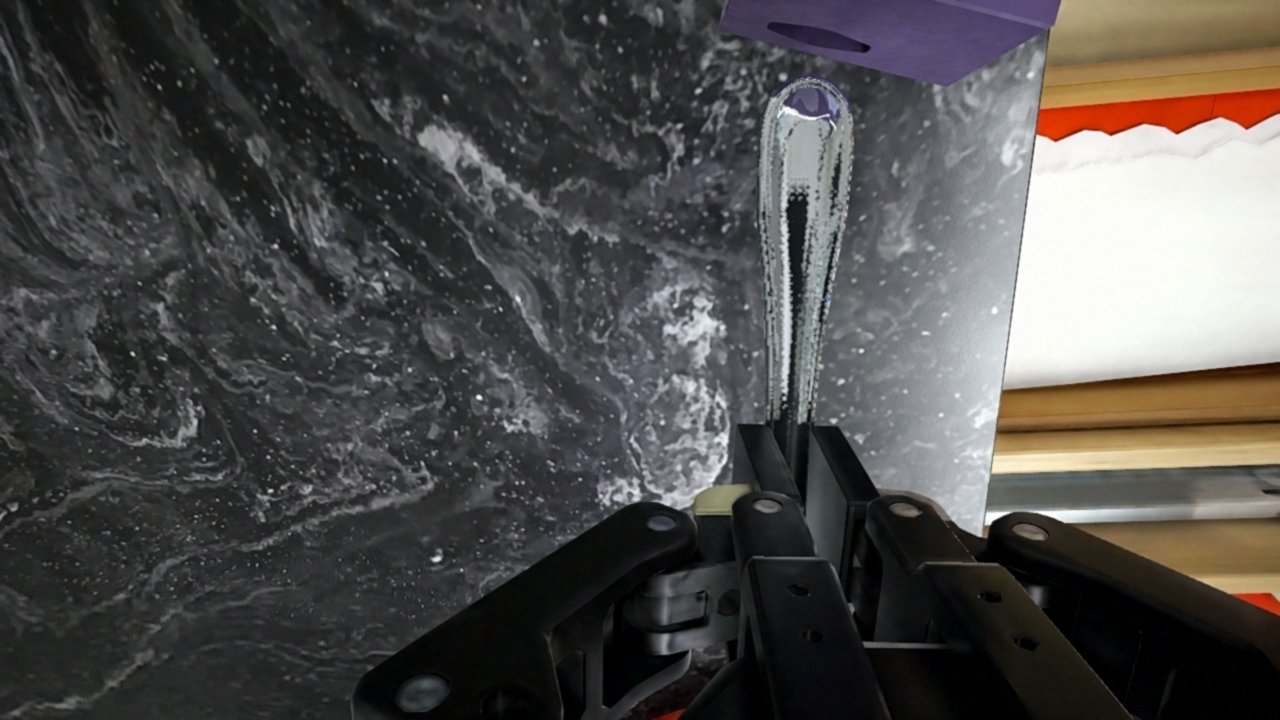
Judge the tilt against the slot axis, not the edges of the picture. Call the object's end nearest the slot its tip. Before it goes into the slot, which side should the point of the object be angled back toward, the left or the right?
It should be angled back toward the right.
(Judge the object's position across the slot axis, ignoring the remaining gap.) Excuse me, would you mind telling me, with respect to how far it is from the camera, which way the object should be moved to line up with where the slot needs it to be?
Farther from the camera
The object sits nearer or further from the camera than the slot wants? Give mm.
Nearer, 1.6 mm.
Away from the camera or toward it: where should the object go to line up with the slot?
Away from it
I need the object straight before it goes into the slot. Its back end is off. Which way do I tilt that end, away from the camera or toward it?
Toward the camera.
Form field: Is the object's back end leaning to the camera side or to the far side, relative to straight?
The back end leans 3° to the far side.
